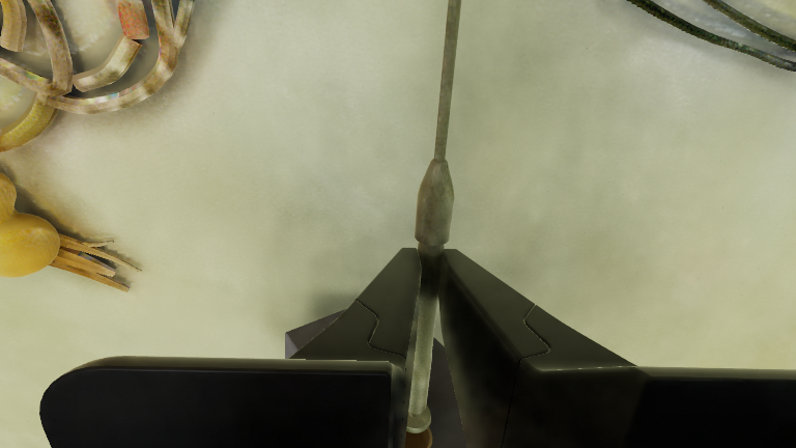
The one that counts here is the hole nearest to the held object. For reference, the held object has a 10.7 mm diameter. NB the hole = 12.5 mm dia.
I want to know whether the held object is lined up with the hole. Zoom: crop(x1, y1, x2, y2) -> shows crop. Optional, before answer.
crop(340, 278, 510, 448)
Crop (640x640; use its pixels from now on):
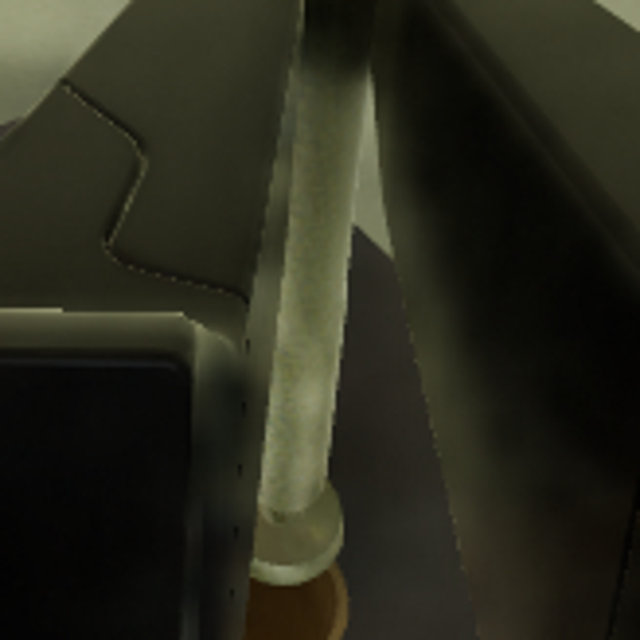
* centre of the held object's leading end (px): (278, 539)
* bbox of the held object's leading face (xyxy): [218, 486, 338, 595]
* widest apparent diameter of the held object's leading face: 121 px
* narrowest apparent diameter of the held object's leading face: 107 px
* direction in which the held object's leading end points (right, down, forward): [-0.04, 0.86, 0.51]
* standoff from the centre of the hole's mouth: 1.2 mm
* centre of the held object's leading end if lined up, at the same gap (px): (265, 584)
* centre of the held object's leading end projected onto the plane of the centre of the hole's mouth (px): (276, 548)
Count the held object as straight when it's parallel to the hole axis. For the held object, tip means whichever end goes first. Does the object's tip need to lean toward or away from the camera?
It needs to lean toward the camera.
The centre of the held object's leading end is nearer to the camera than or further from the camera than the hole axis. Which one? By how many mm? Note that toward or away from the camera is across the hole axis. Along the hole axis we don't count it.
further, 4.5 mm
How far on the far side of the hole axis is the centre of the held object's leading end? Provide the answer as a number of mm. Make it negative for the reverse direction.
4.5
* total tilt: 5.2°
